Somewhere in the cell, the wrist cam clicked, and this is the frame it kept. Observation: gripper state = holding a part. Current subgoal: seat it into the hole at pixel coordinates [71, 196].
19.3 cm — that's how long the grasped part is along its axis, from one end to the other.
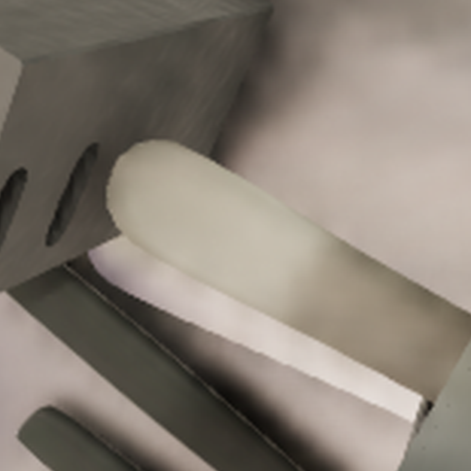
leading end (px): (112, 171)
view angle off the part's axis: 69°
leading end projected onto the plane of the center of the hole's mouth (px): (98, 162)
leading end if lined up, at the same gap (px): (85, 205)
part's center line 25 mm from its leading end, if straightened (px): (237, 254)
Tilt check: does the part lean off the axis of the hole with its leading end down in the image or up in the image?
down
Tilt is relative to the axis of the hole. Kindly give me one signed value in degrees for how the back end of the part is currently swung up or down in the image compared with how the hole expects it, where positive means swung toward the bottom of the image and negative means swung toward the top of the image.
-4°
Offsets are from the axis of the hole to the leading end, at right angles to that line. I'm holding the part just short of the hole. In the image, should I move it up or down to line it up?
down
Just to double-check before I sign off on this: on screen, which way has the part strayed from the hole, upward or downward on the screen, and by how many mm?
Upward, 7 mm
